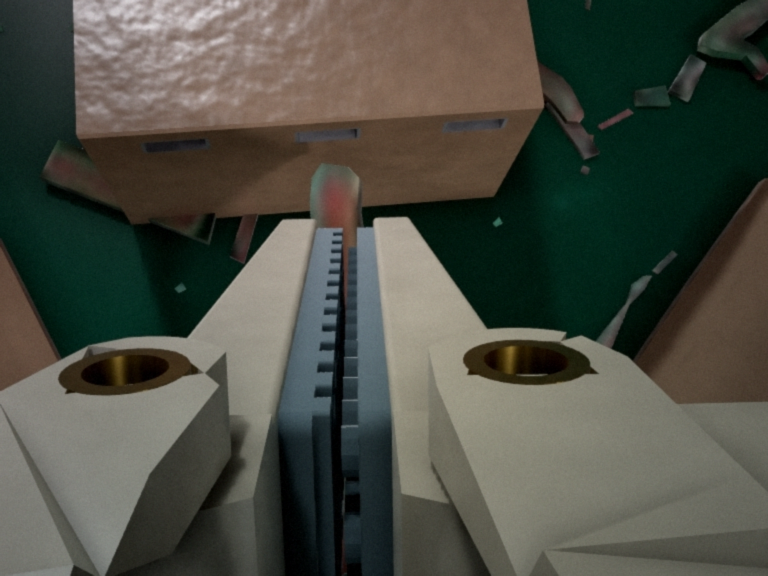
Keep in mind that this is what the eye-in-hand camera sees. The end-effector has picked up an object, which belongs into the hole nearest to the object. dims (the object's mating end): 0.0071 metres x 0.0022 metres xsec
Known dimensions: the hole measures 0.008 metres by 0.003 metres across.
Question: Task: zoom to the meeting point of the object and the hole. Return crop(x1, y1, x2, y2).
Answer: crop(250, 90, 410, 250)
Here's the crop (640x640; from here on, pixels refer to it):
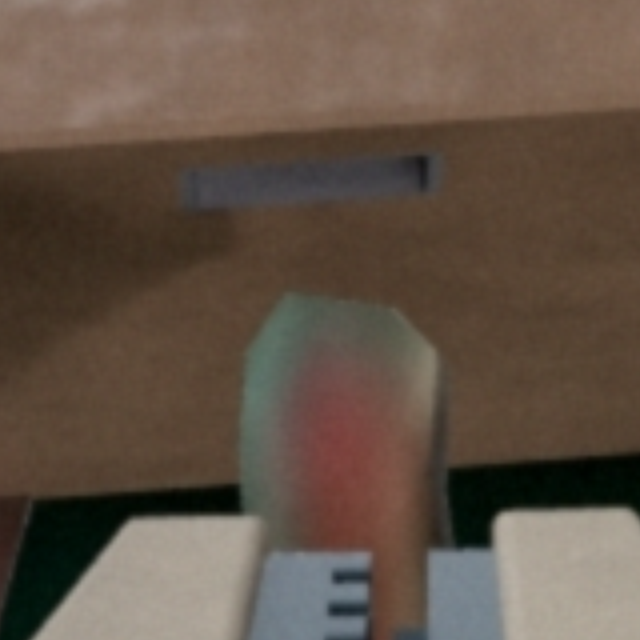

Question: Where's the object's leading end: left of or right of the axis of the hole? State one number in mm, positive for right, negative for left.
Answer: 0.3

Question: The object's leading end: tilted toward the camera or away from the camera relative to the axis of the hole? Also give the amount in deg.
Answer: 1° toward

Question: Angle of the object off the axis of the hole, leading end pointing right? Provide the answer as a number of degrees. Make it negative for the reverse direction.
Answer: 1

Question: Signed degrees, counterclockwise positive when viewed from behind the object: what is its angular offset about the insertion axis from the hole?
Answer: +17

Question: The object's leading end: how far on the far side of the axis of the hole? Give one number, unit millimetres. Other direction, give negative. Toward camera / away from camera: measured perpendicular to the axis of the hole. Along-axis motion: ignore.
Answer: -2.7

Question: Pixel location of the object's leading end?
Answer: [331, 295]

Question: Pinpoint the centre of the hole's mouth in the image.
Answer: [311, 182]

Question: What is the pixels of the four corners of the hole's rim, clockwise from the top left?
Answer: [192, 170], [430, 154], [426, 192], [194, 208]

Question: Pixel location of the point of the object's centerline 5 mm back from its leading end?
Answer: [343, 439]

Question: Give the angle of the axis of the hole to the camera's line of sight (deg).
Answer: 66

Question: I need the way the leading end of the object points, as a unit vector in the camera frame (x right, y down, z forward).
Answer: [-0.09, -0.97, 0.23]

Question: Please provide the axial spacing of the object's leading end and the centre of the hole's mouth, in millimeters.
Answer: 5.3

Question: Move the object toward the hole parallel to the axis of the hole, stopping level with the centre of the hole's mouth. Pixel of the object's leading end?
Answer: [316, 147]

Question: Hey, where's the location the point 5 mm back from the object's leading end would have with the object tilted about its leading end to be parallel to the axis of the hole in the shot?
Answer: [346, 438]

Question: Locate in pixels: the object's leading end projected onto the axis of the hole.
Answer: [326, 326]
